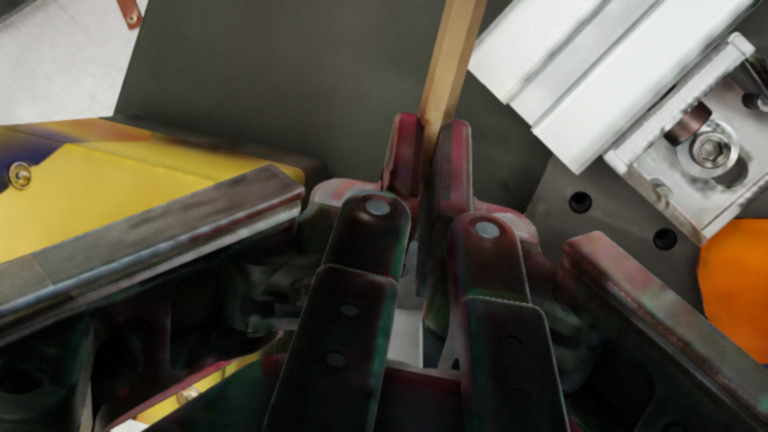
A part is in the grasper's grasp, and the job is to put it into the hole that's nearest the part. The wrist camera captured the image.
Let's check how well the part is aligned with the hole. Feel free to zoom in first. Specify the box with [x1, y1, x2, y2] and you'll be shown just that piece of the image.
[340, 210, 440, 310]
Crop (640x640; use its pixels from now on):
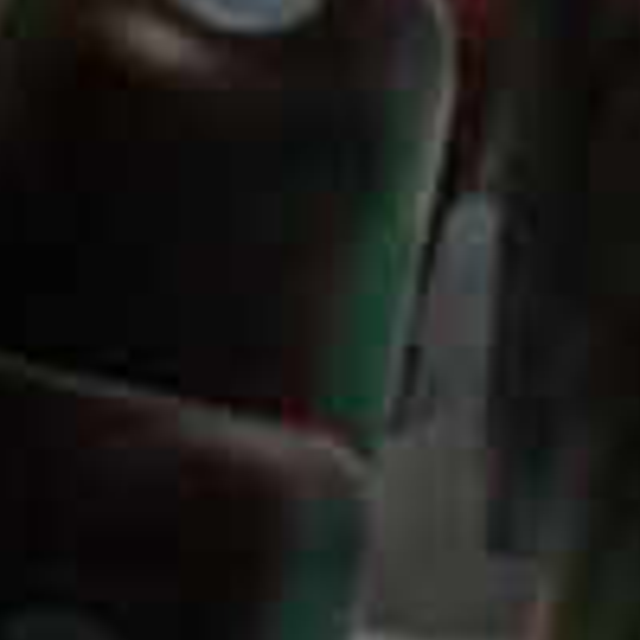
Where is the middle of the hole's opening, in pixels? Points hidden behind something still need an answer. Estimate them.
(347, 376)
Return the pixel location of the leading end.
(402, 159)
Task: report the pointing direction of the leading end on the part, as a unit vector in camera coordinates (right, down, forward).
[-0.17, 0.71, 0.69]
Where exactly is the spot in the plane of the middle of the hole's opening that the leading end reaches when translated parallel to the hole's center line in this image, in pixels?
(375, 263)
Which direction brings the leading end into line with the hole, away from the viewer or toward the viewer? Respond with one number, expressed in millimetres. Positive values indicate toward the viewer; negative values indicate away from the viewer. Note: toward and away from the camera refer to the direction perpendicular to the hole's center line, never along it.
+8.6
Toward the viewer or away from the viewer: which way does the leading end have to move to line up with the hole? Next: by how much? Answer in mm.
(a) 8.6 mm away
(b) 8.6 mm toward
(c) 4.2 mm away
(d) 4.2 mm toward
b
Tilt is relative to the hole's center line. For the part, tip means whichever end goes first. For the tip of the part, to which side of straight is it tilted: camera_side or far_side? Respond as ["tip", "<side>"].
["tip", "far_side"]
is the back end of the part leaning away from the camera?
no
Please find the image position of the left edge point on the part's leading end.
(316, 135)
